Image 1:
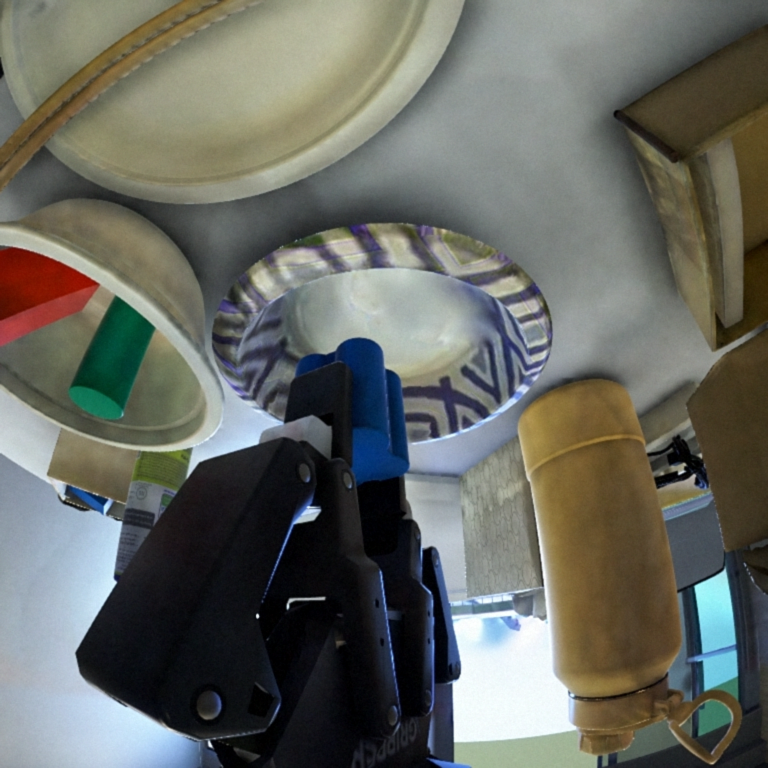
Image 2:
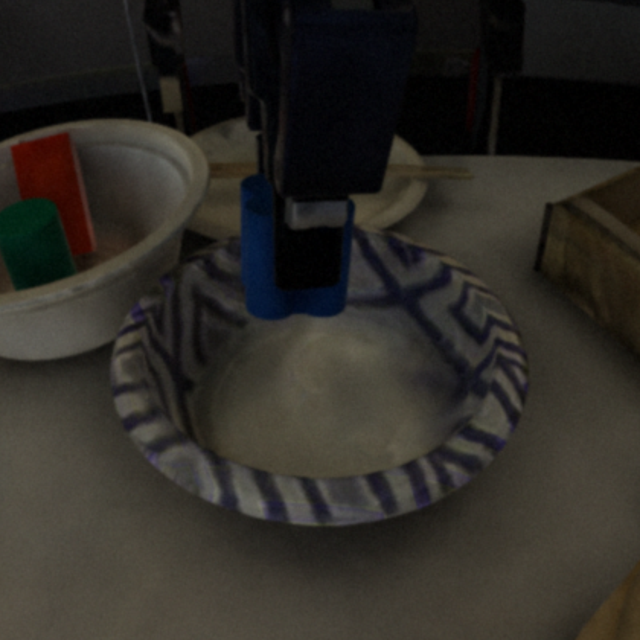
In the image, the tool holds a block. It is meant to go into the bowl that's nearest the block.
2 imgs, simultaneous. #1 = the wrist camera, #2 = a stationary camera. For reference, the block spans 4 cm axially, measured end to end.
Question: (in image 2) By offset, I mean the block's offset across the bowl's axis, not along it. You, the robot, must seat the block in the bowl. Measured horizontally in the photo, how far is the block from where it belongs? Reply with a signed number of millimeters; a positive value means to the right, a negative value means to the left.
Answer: -9.5 mm

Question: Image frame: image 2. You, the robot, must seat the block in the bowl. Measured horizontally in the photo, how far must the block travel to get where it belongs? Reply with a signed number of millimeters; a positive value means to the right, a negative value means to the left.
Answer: +9.5 mm

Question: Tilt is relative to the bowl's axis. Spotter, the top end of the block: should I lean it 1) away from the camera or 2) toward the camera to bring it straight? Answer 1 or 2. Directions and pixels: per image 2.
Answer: 2

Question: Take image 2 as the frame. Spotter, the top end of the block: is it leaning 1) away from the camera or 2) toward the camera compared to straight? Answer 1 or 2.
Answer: 1

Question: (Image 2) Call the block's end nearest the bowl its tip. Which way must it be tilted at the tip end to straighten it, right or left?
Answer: right

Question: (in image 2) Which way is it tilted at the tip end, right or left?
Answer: left

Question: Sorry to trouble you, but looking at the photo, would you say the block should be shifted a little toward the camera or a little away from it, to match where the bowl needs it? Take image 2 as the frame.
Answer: toward

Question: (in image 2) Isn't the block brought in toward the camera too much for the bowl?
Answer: No

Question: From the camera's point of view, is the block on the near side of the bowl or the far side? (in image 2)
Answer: The far side.
